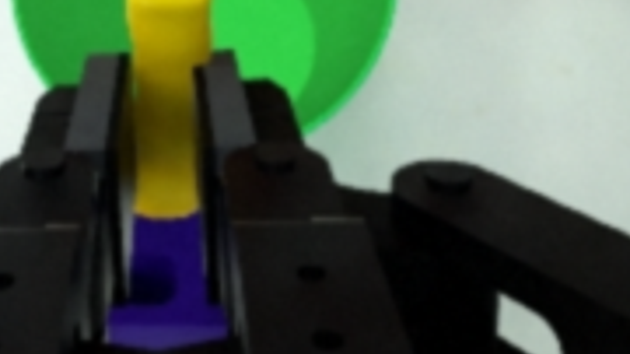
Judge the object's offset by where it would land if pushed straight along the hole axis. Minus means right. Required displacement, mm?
4.1 mm

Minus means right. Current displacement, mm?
-4.1 mm

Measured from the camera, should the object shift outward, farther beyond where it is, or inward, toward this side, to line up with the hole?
Inward

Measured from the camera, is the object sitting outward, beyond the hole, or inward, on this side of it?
Outward

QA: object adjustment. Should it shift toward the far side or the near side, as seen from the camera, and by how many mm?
Near side, 1.8 mm
